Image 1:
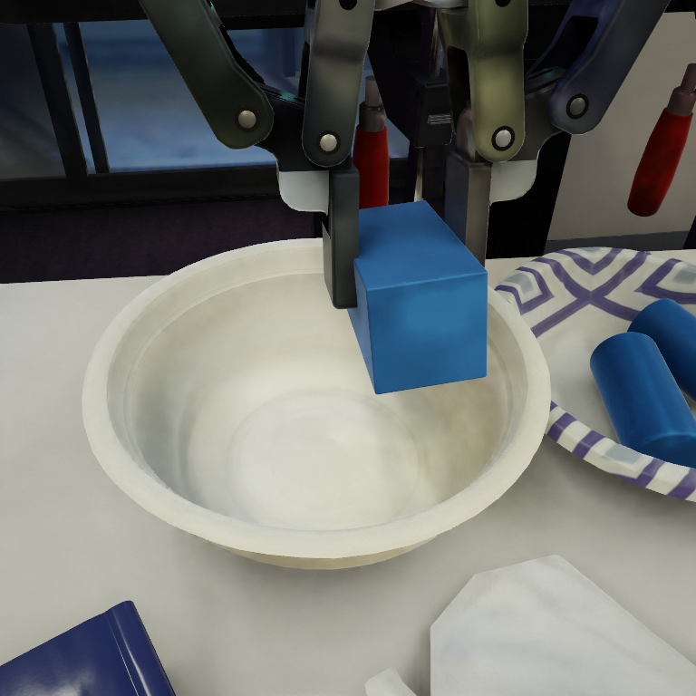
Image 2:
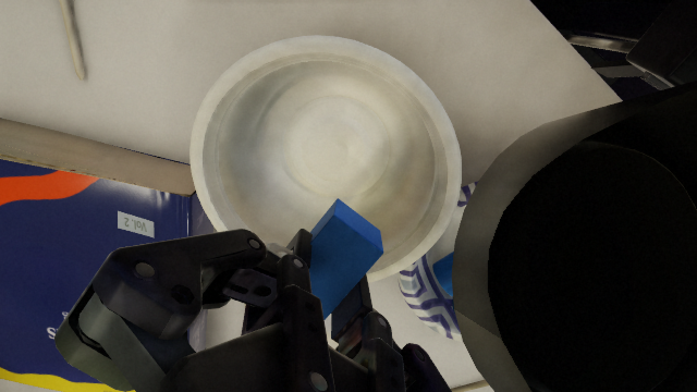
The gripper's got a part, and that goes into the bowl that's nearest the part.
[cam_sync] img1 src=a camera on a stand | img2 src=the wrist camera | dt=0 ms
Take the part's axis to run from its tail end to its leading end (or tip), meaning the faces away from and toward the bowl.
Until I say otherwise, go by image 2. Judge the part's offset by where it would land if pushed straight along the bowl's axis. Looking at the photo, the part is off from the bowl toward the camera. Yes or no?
No
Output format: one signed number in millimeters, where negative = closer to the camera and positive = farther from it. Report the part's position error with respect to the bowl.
30
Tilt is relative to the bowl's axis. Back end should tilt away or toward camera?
away
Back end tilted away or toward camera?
toward
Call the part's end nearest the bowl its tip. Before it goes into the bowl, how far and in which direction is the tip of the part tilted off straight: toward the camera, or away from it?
13° away from the camera
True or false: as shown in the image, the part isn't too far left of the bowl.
True
